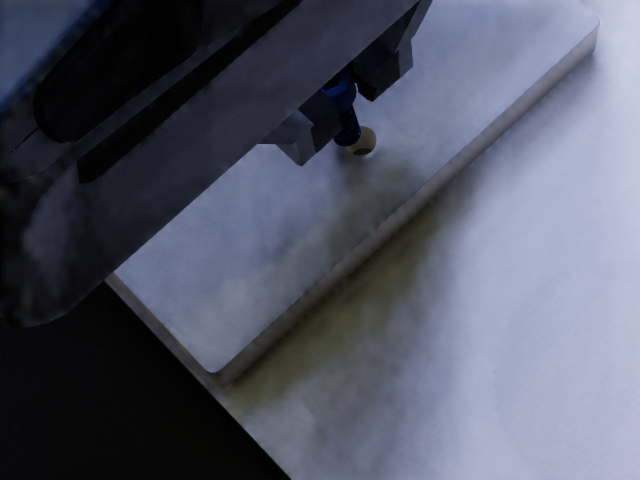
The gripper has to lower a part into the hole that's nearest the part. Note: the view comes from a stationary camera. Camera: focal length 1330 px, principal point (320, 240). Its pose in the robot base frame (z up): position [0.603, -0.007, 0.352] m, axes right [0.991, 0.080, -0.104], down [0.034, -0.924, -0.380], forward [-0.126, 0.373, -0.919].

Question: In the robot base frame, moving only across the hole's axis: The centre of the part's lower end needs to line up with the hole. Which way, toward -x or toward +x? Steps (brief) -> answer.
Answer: Move to the right ≈ 3.4 mm, along [0.97, 0.23, 0.00]
Move further from the camera ≈ -0.7 mm, along [-0.23, 0.97, 0.00]
x: 3.4 × 0.97 + -0.7 × -0.23 = 3.5 mm
So: +x
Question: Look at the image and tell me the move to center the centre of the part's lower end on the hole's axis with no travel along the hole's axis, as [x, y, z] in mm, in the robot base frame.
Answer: [3.5, 0.1, 0.0]
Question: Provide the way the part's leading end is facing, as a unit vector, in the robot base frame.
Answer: [0.10, -0.08, -0.99]
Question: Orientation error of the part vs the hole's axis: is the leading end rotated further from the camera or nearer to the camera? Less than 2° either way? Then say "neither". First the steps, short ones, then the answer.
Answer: Leading end at (347, 134)
20 mm back along its center line: (333, 95)
If it were straight, that would be at (340, 100)
The difference has a component of 6.8 px further from the camera
At about 3.33 px/mm, that's 6.8 / 3.33 = 2.0 mm
Its back end leans asin(2.0 / 20) = 6° that way, so its leading end points nearer to the camera
So: nearer
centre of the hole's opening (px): (360, 140)
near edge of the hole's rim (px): (363, 154)
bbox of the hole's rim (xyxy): [344, 126, 376, 154]
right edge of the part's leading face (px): (361, 131)
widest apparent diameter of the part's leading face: 29 px
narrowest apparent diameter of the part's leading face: 24 px
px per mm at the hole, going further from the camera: 3.2
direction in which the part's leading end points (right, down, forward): [0.20, 0.46, 0.87]
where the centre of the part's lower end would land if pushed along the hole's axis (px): (348, 140)
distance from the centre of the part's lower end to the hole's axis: 3.5 mm
